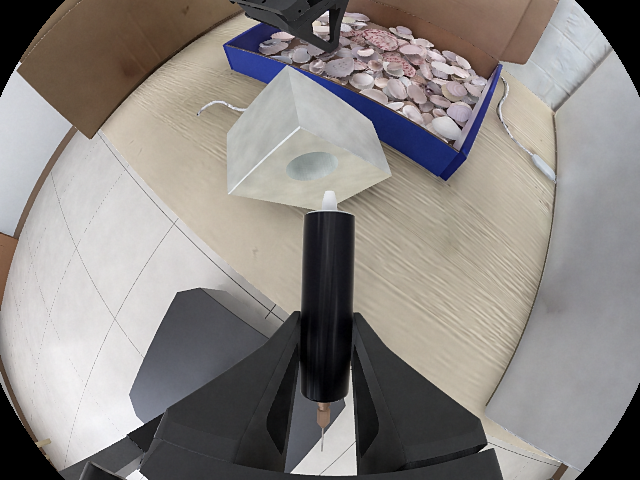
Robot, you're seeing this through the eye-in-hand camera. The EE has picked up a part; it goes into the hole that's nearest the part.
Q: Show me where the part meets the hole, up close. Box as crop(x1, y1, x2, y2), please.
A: crop(250, 50, 560, 360)
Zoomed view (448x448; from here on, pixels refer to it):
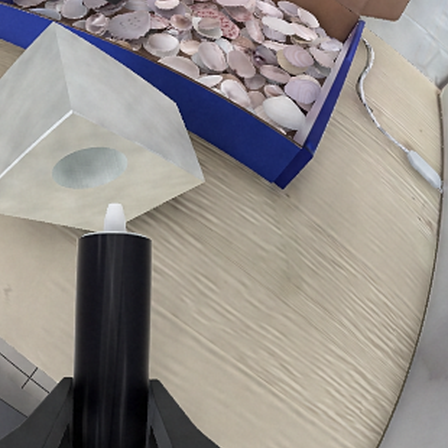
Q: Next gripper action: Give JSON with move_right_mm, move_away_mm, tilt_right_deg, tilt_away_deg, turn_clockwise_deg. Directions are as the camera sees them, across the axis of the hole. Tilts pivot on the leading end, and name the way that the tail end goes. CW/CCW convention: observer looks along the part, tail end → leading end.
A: {"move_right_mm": -5.6, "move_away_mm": 1.4, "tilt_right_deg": 13, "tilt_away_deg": -8, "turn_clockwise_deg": 0}
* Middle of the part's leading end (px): [115, 205]
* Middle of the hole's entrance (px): [90, 169]
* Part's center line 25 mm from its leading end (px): [113, 282]
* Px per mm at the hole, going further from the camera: 1.5
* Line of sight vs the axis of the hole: 59°
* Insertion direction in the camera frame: [-0.19, -0.95, 0.24]
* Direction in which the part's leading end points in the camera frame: [0.02, -1.00, 0.10]
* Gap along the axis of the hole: 16.1 mm
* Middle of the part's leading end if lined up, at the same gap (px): [98, 210]
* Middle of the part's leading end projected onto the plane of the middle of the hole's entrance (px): [105, 164]
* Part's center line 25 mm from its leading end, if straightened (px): [131, 279]
